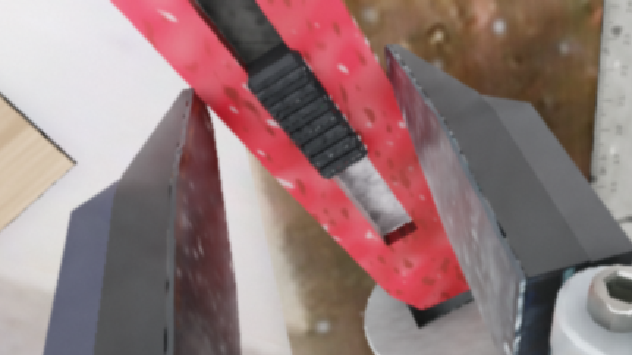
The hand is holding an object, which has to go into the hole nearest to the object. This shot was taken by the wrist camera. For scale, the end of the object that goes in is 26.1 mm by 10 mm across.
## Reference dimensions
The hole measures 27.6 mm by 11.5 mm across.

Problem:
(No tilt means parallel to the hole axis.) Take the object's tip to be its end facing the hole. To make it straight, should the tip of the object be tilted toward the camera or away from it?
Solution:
The tip should be tilted 9° toward the camera.
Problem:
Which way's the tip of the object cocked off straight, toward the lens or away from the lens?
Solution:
Away
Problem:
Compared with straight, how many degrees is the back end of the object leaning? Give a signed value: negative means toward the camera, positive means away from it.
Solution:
-9°
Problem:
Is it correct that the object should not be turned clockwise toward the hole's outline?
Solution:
Yes
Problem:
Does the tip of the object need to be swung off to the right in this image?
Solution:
No.
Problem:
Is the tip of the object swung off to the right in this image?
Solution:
Yes.
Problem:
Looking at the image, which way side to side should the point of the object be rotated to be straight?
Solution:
Left
